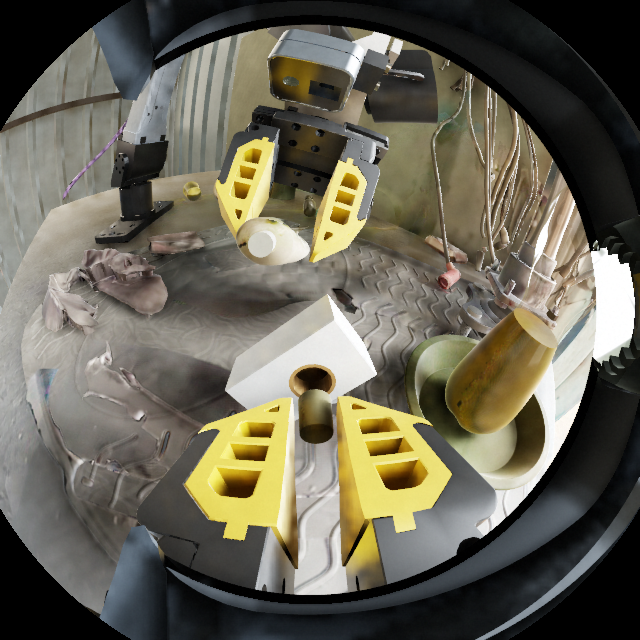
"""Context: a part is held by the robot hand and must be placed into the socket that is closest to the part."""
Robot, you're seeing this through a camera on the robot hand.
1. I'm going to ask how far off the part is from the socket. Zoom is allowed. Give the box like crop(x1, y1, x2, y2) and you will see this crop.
crop(250, 340, 360, 450)
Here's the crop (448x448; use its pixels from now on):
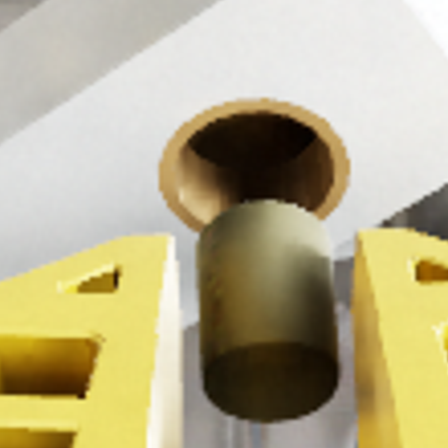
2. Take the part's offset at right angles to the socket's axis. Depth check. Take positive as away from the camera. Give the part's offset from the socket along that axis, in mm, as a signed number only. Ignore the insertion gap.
+6.4
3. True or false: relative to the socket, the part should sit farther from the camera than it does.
False
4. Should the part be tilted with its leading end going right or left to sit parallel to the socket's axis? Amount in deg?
left, 1 degree
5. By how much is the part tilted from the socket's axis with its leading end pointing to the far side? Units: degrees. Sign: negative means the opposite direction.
0
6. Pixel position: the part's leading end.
[263, 249]
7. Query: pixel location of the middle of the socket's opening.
[254, 176]
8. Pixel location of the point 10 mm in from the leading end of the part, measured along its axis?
[267, 320]
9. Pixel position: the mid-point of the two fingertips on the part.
[265, 262]
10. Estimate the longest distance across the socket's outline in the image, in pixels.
161 px
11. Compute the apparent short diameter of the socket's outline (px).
122 px
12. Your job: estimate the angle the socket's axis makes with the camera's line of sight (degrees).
40 degrees
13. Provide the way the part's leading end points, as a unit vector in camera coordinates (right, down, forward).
[-0.05, -0.43, 0.90]
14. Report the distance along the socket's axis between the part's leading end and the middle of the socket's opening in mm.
4.2 mm
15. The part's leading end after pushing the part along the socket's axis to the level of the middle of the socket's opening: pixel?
[261, 222]
